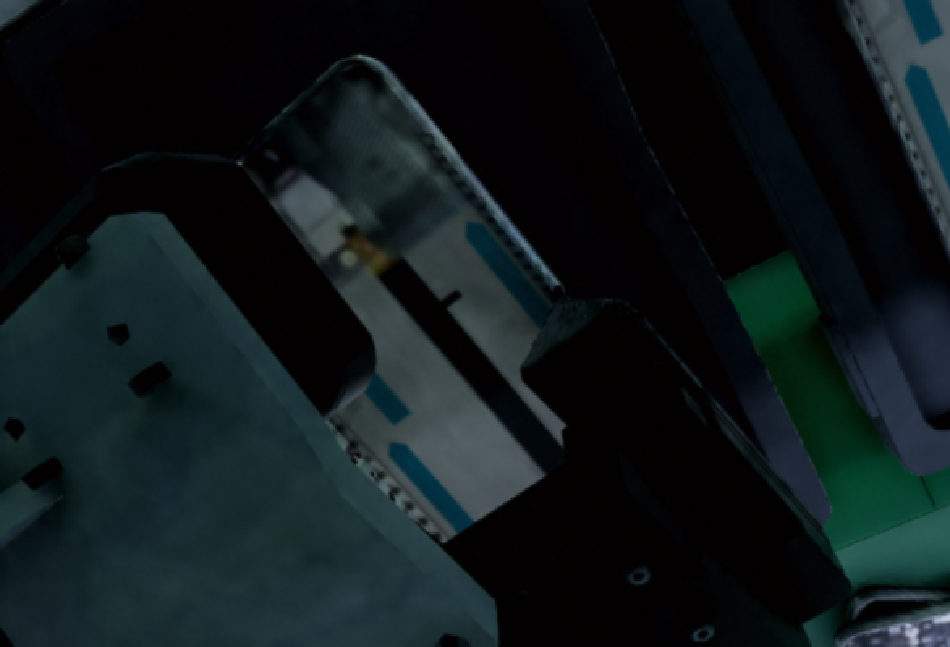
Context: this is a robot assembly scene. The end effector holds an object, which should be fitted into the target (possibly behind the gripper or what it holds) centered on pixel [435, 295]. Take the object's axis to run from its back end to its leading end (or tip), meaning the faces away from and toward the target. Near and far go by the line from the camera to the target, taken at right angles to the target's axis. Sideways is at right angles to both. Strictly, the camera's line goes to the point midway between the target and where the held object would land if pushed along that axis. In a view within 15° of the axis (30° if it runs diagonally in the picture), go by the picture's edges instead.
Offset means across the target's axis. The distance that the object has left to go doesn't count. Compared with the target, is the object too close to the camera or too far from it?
Too far
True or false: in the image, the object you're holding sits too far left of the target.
False
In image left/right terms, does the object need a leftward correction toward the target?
Yes
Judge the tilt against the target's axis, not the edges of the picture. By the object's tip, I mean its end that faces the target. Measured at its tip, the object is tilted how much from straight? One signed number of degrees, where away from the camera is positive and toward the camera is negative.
-4°
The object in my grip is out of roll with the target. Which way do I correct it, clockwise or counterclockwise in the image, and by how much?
Clockwise, by 10°.
